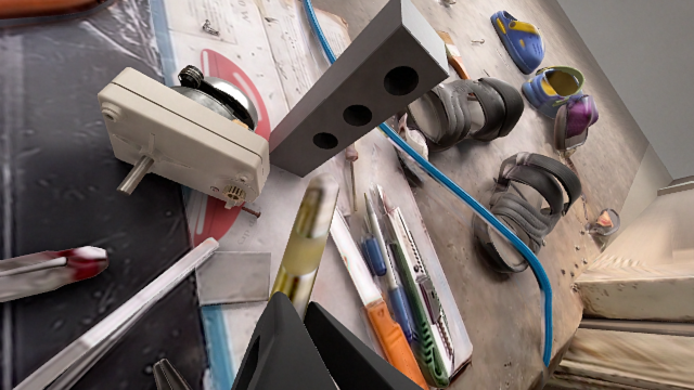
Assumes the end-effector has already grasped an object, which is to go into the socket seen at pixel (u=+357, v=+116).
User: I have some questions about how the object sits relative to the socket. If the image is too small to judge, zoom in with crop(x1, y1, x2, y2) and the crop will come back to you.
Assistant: crop(200, 0, 480, 280)
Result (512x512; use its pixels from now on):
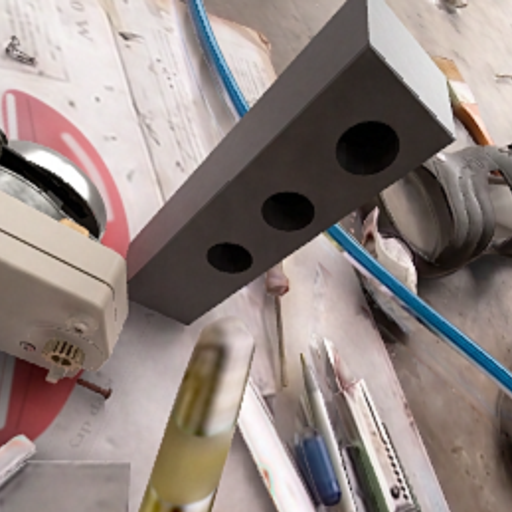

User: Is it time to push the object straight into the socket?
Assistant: Not yet. Tilt the object's rear end 9° right, pivoting on its leading end. Move the object 12.0 mm right and 6.4 mm farther from the camera. Then push it straight in.

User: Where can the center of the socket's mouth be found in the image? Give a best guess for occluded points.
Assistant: [288, 212]

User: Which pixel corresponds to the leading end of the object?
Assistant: [233, 321]

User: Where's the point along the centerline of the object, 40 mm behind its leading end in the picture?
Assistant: [184, 483]

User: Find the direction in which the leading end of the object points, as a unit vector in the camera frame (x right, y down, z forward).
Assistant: [0.22, -0.87, 0.44]

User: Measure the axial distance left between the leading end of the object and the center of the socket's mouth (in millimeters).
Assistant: 43.9 mm

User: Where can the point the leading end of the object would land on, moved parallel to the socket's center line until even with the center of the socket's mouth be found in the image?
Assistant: [249, 192]

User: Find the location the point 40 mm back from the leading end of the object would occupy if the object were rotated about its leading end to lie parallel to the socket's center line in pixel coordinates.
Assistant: [213, 488]
